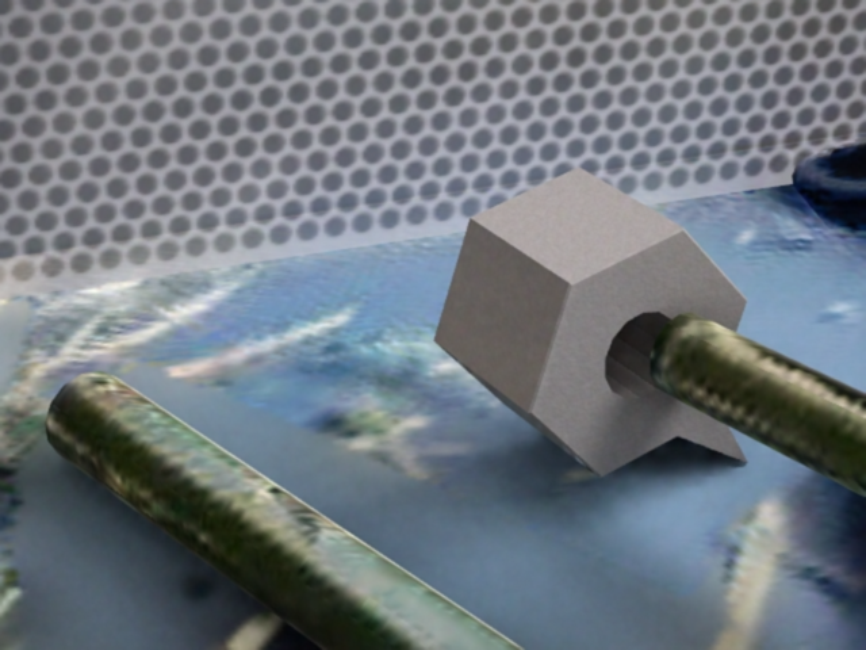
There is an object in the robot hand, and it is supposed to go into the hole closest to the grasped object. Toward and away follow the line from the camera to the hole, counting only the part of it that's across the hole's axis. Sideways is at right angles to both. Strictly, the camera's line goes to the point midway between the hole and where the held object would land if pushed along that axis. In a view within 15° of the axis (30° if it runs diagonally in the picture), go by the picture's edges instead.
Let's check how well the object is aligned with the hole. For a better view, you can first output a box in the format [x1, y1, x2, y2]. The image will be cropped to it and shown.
[496, 220, 866, 590]
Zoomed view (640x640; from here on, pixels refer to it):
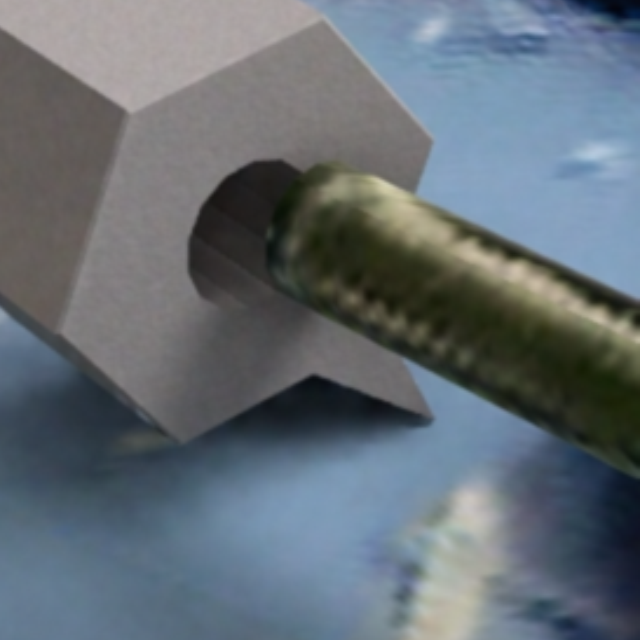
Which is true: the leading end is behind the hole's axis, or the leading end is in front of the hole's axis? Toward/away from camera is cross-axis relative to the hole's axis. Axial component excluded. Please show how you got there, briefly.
Leading end at (315, 230), hole at (251, 235)
Gap along the axis ≈ 2.5 mm
Pushed straight in, it lands at (307, 224)
Its miss has a component of 39.9 px away from the viewer
Scale that way ≈ 4.09 px/mm
Offset = 39.9 / 4.09 = 9.8 mm
Answer: behind
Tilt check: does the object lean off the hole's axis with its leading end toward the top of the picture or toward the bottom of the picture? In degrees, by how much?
5° down
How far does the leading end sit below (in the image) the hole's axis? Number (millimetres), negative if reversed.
-6.7
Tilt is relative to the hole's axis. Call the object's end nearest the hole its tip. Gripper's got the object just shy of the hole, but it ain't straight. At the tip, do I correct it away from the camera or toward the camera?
Away
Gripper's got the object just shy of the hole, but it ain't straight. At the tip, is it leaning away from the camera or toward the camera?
Toward
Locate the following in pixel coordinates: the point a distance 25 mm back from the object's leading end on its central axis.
(420, 281)
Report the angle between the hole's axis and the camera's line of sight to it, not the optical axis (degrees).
46
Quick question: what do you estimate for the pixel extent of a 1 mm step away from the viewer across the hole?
4.1
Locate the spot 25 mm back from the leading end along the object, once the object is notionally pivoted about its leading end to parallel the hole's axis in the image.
(408, 291)
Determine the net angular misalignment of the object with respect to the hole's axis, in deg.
6
